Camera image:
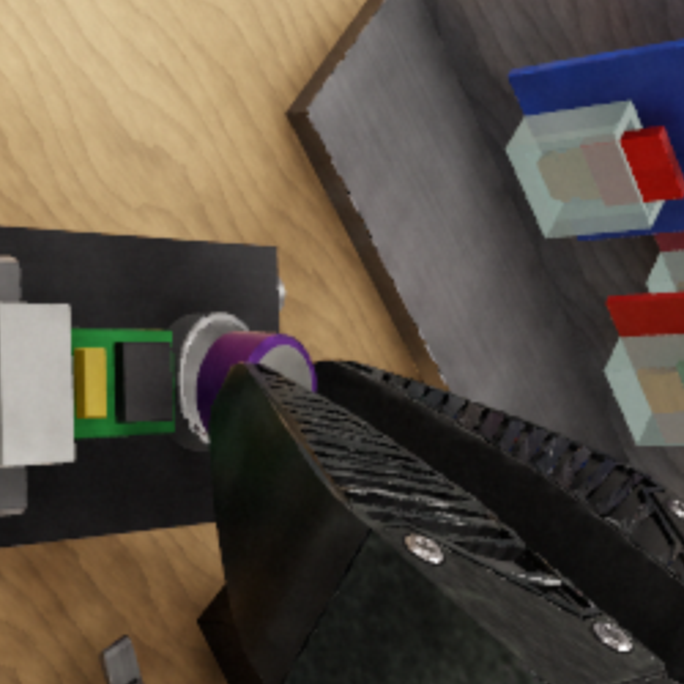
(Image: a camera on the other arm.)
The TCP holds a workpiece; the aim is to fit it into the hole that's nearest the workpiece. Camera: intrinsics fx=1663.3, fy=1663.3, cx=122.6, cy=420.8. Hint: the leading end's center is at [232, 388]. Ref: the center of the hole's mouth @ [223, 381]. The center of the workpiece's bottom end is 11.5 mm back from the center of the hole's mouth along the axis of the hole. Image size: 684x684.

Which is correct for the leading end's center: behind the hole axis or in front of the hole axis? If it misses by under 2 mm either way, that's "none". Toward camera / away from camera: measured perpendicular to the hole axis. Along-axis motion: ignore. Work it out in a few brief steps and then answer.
Leading end at [232, 388], hole at [223, 381]
Gap along the axis ≈ 11.5 mm
Pushed straight in, it lands at [176, 390]
Its miss has a component of 47.5 px toward the viewer
Scale that way ≈ 3.91 px/mm
Offset = 47.5 / 3.91 = 12.1 mm
=> in front
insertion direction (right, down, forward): [-0.74, 0.01, 0.67]
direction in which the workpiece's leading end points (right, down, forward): [-0.70, -0.09, 0.70]
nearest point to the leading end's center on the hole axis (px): [278, 379]
